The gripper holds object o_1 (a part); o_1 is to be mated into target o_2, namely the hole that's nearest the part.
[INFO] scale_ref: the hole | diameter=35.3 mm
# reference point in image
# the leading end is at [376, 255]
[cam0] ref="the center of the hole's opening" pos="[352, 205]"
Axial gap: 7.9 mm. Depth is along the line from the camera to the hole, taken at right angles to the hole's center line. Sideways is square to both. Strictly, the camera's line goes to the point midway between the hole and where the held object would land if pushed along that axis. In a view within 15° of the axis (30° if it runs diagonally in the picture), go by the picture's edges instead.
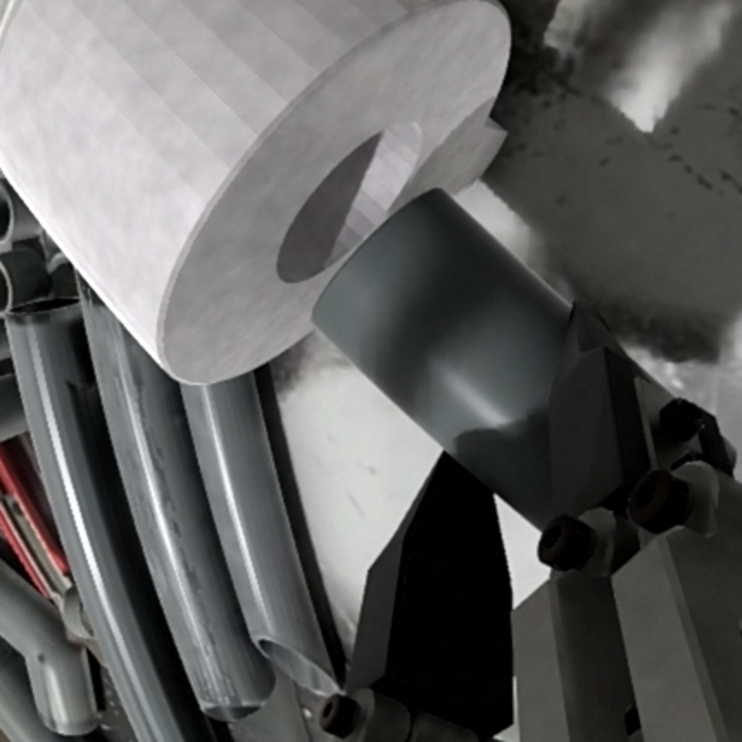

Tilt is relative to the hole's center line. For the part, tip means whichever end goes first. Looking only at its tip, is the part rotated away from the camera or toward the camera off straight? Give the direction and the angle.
Toward the camera, 5°
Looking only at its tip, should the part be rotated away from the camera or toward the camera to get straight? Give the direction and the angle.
Away from the camera, 5°
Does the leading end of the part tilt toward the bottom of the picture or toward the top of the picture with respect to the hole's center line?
Up
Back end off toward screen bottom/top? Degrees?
Toward screen bottom, 2°
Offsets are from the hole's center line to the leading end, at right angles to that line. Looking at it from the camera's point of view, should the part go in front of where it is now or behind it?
front
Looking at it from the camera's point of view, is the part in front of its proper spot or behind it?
behind
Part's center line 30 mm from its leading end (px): [505, 375]
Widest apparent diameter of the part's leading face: 187 px
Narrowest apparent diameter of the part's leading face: 35 px
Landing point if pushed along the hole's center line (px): [344, 226]
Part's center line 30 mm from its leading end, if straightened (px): [509, 369]
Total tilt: 6°
